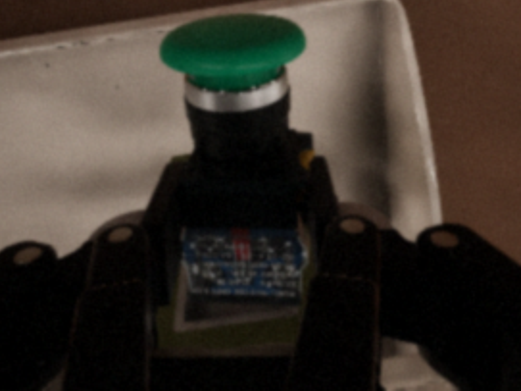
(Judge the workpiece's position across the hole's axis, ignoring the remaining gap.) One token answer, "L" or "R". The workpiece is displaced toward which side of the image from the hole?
R
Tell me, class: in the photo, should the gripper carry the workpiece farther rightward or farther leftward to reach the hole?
It should carry it farther leftward.
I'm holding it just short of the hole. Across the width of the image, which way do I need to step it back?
To the left.
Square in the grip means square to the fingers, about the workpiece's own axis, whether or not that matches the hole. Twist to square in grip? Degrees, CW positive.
-6°
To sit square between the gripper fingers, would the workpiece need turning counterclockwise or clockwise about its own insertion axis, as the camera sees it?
Counterclockwise
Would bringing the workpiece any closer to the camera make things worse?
Yes
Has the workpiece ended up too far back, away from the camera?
No
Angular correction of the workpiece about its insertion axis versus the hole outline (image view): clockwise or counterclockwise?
counterclockwise
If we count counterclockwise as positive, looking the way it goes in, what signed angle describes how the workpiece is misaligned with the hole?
-7°
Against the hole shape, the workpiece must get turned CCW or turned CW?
CCW
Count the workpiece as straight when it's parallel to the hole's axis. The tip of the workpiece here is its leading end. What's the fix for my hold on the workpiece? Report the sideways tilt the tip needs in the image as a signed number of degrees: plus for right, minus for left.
7°
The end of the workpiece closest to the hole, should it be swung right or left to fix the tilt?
It should be swung right.
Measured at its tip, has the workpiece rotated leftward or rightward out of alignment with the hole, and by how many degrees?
Leftward, 7°
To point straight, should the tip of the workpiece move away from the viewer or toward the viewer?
away
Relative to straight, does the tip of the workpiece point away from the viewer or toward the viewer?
toward
